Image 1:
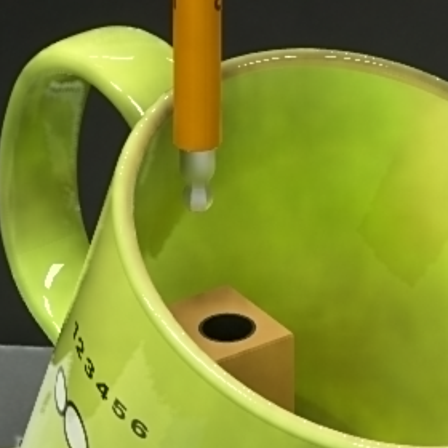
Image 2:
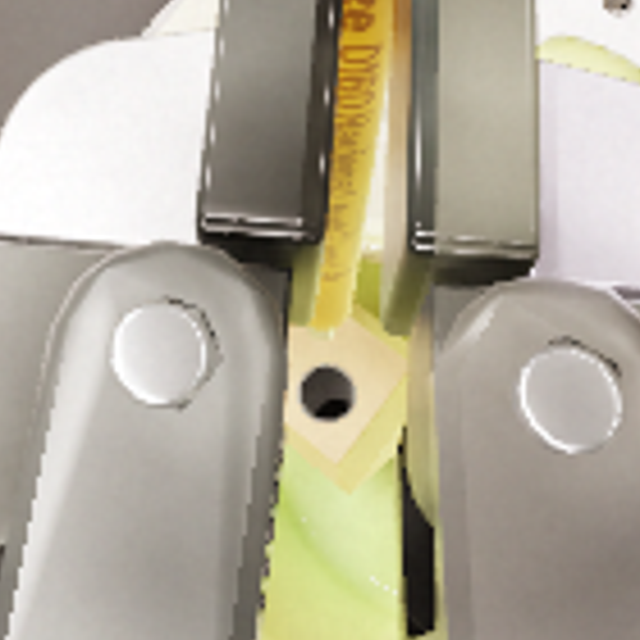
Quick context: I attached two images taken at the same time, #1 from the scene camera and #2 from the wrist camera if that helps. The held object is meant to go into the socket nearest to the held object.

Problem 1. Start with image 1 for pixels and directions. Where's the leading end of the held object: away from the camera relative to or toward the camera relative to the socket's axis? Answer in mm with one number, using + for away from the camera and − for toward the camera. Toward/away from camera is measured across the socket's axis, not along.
3

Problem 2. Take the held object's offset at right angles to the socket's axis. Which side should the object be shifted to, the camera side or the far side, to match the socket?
The camera side, 3 mm.

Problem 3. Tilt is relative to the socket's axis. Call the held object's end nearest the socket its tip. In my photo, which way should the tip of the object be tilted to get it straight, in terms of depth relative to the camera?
Away from the camera

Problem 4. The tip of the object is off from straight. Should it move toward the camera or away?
away

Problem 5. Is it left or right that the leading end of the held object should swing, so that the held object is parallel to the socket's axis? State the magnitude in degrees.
right, 1 deg
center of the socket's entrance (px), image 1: [227, 327]
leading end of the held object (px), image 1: [197, 208]
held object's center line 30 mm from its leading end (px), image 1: [197, 33]
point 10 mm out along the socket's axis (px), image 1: [226, 275]
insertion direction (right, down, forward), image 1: [0.00, 0.88, 0.48]
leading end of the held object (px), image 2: [321, 326]
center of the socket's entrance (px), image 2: [326, 393]
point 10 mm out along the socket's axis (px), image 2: [321, 378]
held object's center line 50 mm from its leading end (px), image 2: [332, 207]
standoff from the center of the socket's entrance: 21 mm
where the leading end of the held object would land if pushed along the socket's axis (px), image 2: [332, 361]
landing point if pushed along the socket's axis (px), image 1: [200, 320]

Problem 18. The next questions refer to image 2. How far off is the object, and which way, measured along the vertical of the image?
5 mm toward the top

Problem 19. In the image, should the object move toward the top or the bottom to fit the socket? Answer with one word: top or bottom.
bottom
